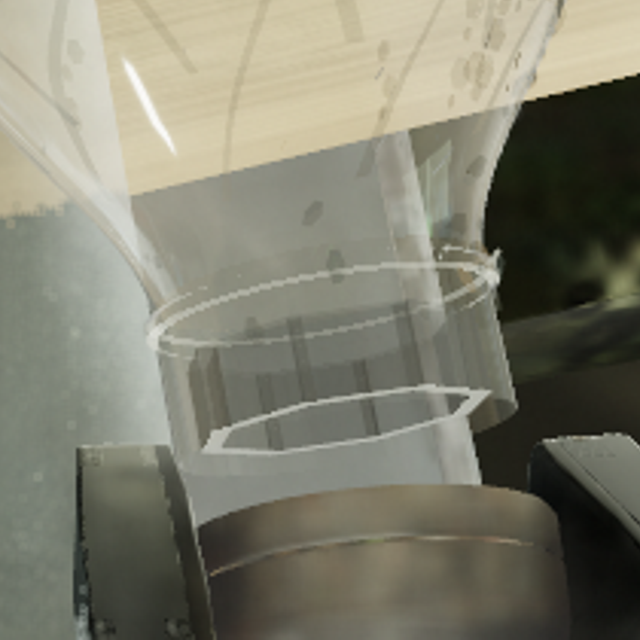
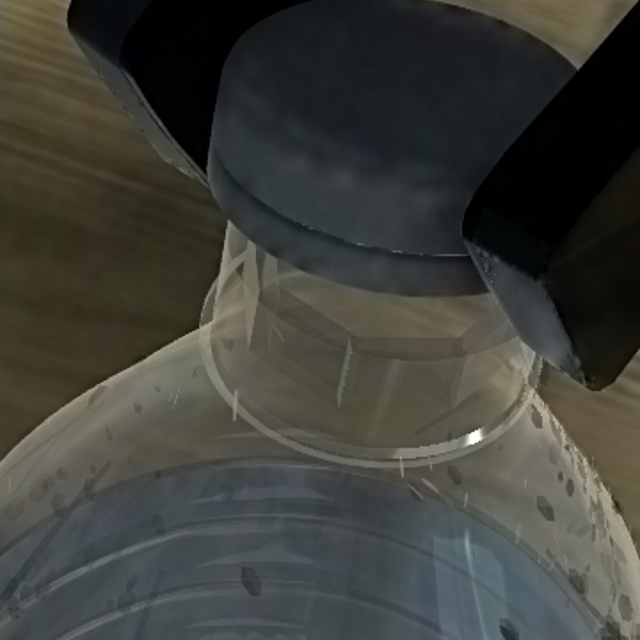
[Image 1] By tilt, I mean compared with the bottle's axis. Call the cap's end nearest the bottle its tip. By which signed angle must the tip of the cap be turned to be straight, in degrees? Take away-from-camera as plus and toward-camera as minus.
-6°

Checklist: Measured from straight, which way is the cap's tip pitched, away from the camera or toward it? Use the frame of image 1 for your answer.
The tip is pitched 6° away from the camera.

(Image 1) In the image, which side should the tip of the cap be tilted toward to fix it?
Left

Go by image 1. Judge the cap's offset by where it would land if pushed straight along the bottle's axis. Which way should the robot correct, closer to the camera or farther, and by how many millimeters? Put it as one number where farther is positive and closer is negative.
-1.5 mm

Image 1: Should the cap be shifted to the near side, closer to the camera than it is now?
Yes

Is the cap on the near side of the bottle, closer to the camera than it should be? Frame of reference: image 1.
No
